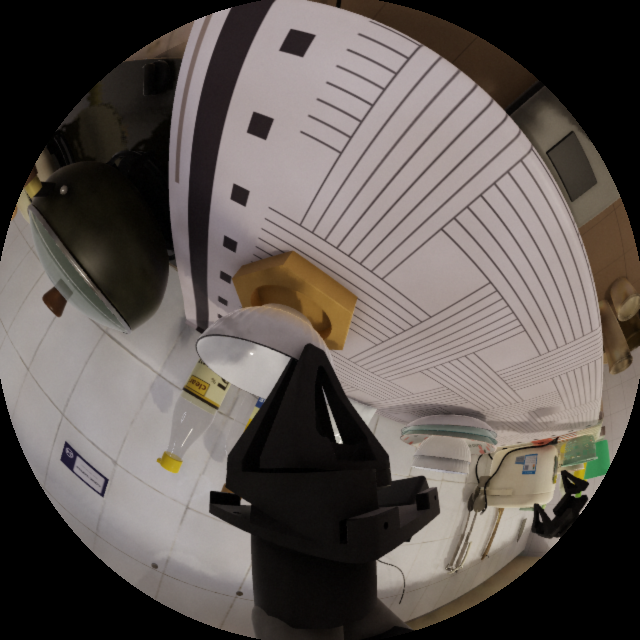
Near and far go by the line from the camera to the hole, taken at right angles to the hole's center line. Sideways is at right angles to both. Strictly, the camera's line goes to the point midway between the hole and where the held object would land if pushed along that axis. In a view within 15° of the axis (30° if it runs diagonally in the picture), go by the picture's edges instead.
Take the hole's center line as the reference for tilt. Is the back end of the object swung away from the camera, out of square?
No
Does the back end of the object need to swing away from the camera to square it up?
Yes
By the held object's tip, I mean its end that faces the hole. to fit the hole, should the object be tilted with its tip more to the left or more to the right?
right
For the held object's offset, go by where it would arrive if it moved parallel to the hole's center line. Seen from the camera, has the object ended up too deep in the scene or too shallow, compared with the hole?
Too shallow
